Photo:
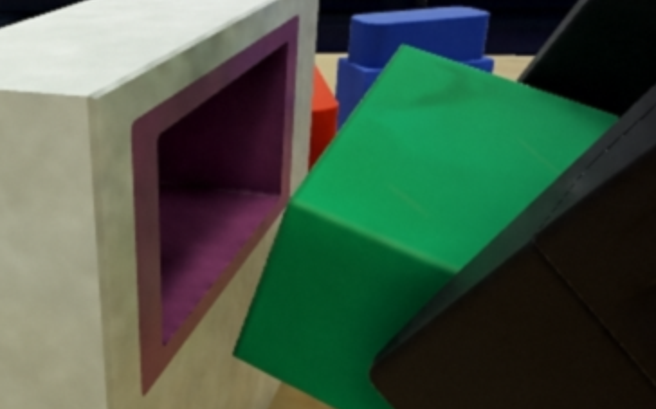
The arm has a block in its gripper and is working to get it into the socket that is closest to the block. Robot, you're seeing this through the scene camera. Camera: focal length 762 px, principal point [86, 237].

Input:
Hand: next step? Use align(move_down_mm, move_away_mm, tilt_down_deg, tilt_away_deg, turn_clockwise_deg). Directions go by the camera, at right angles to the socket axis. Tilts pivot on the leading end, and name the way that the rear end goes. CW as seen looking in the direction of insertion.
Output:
align(-0.2, 0.1, -16, -5, 8)
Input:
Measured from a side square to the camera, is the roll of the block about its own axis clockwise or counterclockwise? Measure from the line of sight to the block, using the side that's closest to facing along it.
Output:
counterclockwise
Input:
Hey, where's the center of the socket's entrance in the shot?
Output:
[233, 174]
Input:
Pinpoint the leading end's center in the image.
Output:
[324, 185]
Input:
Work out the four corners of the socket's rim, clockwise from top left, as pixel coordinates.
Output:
[156, 136], [288, 40], [280, 197], [162, 349]
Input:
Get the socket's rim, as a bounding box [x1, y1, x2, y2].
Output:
[156, 40, 288, 349]
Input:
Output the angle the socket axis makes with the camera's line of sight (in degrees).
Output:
73
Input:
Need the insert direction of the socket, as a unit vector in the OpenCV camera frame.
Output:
[-0.88, -0.15, 0.46]
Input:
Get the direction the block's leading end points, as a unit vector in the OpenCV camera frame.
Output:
[-0.84, -0.42, 0.34]
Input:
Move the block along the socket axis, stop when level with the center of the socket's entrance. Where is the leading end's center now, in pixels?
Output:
[233, 175]
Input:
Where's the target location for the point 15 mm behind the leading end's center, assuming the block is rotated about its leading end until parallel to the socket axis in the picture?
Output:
[418, 197]
